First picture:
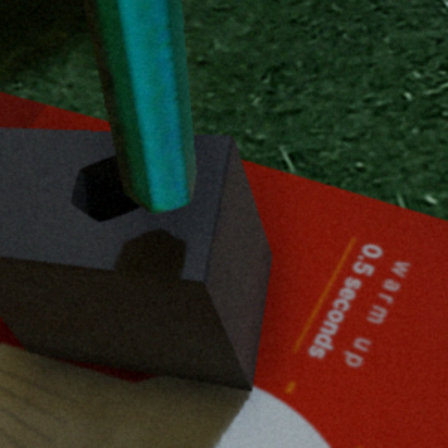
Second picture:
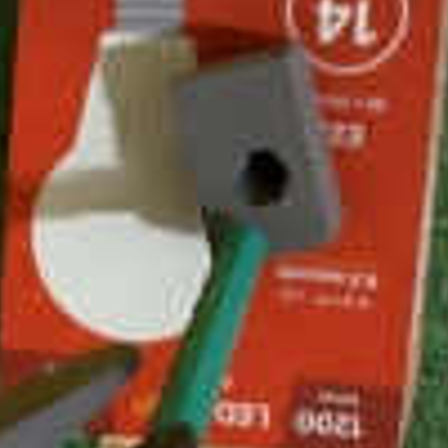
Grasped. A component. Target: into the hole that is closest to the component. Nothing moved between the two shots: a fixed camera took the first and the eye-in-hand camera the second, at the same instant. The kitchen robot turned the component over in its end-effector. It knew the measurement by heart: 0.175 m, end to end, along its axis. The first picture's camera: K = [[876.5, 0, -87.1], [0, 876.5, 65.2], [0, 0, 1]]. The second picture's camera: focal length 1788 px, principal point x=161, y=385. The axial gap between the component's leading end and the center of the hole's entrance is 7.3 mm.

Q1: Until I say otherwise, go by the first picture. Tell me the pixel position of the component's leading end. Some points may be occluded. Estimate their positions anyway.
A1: x=160, y=185

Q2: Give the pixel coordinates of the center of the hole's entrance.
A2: x=108, y=187

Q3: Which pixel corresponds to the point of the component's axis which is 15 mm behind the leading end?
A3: x=148, y=102

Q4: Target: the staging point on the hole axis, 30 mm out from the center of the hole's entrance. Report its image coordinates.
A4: x=20, y=14

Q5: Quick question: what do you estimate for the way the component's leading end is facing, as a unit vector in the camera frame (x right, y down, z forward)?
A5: [0.29, 0.61, 0.74]

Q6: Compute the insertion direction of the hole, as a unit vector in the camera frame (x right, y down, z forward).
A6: [0.42, 0.65, 0.64]

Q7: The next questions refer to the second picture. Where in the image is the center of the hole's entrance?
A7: x=259, y=178

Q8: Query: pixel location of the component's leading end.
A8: x=243, y=245

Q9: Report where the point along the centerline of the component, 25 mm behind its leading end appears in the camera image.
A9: x=221, y=306

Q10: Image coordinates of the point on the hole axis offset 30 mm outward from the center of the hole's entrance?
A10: x=233, y=207

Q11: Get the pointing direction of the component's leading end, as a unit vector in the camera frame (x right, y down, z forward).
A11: [0.17, -0.42, 0.89]

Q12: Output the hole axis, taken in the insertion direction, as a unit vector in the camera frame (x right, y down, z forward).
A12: [0.18, -0.25, 0.95]

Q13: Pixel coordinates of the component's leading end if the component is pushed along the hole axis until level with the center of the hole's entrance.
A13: x=249, y=237

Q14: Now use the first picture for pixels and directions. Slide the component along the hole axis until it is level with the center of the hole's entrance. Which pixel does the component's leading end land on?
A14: x=177, y=222

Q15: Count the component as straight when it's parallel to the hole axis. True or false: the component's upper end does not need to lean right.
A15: true

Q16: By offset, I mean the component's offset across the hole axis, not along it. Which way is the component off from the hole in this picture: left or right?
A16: right

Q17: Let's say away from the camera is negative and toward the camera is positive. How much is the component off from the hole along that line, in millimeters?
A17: +8.0 mm

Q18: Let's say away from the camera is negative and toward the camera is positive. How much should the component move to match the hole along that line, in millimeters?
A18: -8.0 mm

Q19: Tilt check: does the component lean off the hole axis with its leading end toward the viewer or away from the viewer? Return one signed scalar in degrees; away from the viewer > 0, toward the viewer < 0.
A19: 7

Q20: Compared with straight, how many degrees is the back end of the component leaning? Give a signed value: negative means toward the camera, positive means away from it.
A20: -7°

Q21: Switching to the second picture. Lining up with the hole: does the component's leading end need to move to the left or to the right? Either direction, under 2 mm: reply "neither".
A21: neither

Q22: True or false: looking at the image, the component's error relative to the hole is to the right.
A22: False
